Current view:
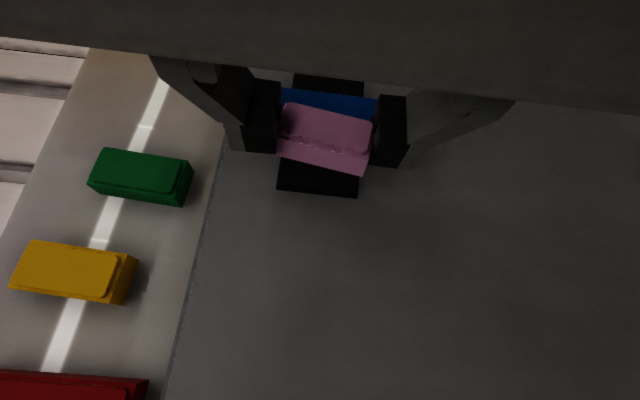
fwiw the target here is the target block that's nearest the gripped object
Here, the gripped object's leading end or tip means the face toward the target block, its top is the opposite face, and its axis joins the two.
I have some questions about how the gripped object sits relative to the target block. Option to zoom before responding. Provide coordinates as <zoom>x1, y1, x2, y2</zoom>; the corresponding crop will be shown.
<zoom>160, 0, 440, 280</zoom>
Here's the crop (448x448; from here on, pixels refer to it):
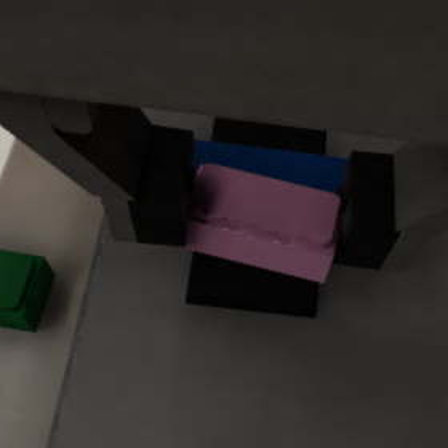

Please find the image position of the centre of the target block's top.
[267, 170]

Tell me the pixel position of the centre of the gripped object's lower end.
[260, 237]

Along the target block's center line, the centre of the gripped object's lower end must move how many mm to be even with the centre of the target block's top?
4.0 mm

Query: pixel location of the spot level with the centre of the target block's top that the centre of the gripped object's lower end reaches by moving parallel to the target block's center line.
[258, 246]

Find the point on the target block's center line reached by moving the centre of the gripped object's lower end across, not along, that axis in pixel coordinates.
[268, 159]

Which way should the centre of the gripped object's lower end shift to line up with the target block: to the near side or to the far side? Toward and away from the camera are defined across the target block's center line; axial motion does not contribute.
far side

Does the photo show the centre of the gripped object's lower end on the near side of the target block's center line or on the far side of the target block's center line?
near side

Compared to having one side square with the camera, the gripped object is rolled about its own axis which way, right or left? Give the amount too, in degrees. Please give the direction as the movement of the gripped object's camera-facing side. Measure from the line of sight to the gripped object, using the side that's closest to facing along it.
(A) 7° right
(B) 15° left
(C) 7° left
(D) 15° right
C

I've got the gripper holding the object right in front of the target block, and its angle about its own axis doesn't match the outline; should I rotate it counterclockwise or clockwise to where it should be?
Rotate it 9° counterclockwise.

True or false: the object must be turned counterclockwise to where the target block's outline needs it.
True

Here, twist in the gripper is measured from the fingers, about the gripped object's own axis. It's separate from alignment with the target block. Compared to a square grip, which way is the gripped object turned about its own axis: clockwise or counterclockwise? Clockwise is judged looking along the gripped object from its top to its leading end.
clockwise

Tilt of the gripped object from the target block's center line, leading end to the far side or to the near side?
near side
